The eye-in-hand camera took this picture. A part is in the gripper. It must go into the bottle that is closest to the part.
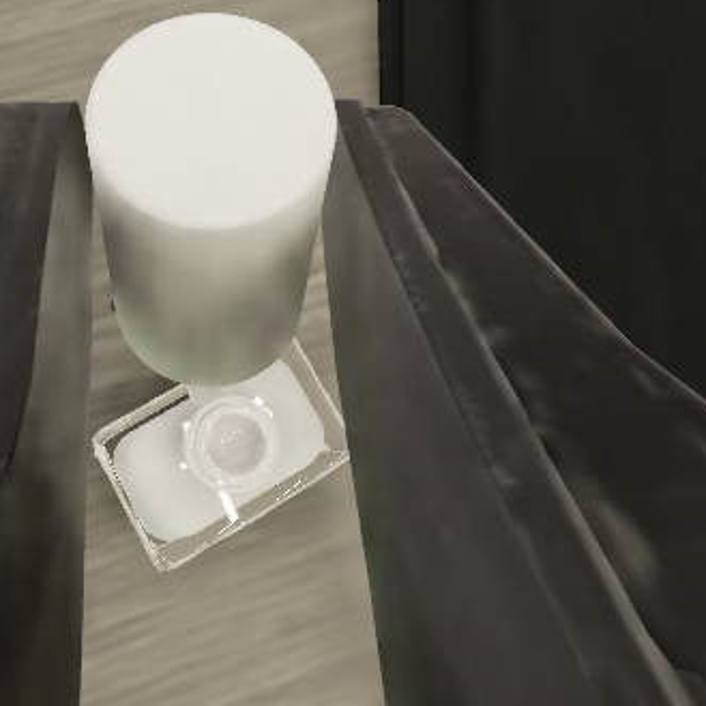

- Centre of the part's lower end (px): (206,395)
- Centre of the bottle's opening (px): (236,443)
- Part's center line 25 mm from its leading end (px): (207,305)
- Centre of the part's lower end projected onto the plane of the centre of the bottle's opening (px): (188,407)
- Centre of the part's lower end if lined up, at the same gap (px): (264,438)
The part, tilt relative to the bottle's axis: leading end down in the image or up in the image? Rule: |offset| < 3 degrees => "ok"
Down
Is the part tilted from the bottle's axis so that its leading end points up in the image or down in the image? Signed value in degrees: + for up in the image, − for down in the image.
-14.1
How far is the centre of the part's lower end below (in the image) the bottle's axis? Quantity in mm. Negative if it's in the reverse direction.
-4.3
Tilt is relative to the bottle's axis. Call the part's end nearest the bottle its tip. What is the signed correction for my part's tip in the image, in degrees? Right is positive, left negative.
-4.2°
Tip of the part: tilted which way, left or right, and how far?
4.2° to the right
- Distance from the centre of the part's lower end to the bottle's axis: 7.3 mm
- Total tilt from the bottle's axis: 14.8 degrees
